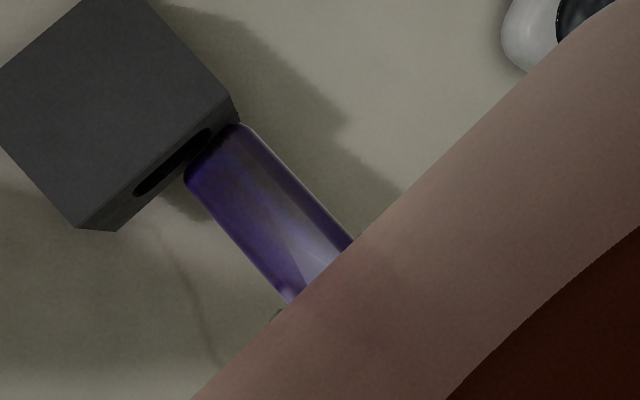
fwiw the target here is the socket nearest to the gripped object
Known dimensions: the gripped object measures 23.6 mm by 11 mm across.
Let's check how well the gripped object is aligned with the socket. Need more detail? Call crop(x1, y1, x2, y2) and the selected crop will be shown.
crop(70, 30, 330, 290)
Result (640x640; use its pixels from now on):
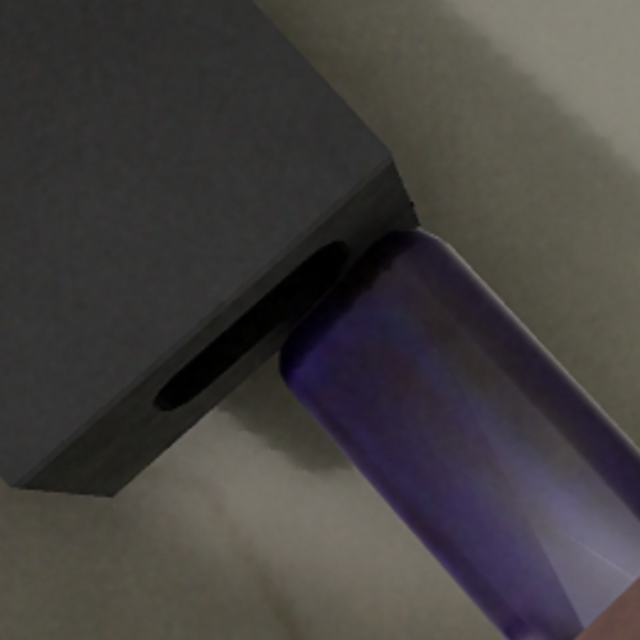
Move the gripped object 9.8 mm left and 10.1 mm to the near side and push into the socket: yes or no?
No. Swing the gripped object's back end 11° to the far side, pivoting on its leading end. Twist it 14° clockwise, as seen from its back end. Then make that move, and push it straight in.
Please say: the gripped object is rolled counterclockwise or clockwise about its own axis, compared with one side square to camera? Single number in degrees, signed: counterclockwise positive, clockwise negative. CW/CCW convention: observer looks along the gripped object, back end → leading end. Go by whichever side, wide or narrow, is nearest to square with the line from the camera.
13
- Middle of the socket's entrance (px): (253, 326)
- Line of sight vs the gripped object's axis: 67°
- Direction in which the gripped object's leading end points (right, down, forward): [-0.66, -0.71, 0.22]
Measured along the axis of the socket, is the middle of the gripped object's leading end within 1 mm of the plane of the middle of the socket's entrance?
Yes
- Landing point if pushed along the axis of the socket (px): (337, 282)
